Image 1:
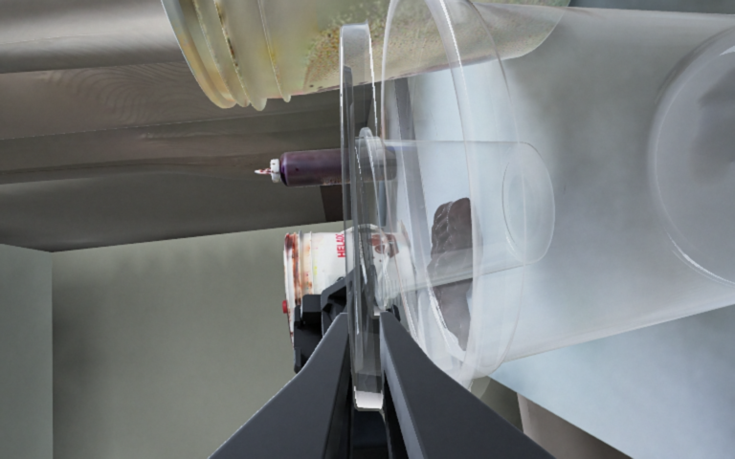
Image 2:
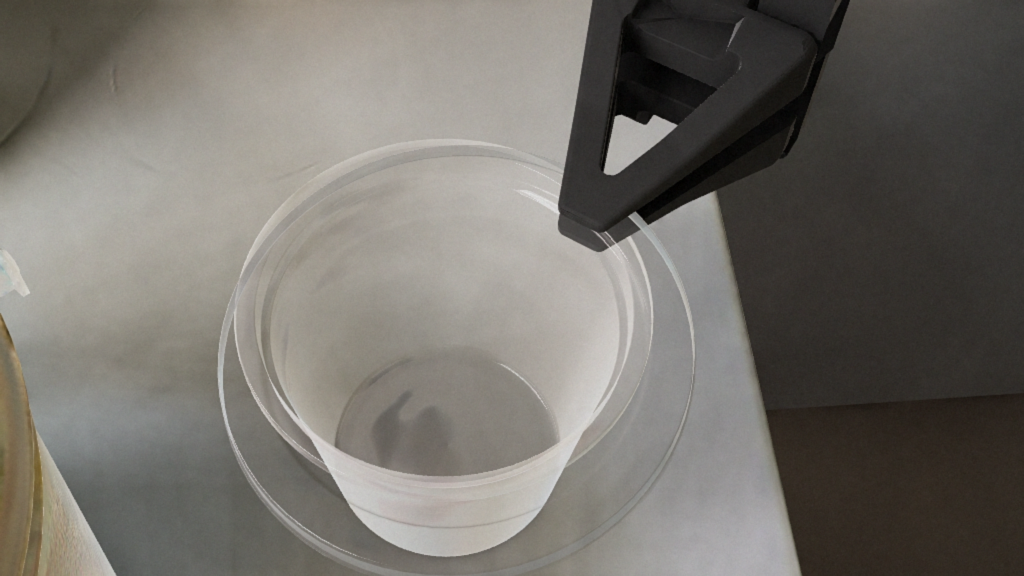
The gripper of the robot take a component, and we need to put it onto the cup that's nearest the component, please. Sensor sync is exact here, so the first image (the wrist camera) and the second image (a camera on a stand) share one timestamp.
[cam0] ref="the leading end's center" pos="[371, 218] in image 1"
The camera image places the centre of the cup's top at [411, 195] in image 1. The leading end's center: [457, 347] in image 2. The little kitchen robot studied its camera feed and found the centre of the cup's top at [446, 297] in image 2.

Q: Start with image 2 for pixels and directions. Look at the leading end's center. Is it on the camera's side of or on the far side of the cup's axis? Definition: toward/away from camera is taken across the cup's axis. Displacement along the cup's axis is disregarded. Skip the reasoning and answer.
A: camera's side
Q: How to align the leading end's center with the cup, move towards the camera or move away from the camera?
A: away
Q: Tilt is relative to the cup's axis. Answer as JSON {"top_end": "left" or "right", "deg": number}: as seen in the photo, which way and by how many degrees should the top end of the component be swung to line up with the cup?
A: {"top_end": "right", "deg": 4}
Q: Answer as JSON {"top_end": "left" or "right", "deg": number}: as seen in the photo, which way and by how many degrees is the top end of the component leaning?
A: {"top_end": "left", "deg": 4}
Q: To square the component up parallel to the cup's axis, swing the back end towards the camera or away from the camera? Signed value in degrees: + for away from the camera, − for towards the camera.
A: 3
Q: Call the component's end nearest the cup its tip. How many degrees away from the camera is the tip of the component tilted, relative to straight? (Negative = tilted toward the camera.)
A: 3°
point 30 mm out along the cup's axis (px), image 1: [312, 206]
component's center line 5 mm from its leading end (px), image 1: [357, 219]
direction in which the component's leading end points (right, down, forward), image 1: [1.00, -0.04, 0.02]
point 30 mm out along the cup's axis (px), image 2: [445, 237]
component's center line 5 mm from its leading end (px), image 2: [456, 339]
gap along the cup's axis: 10.9 mm
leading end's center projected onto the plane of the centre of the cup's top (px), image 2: [457, 366]
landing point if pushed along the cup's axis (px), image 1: [402, 215]
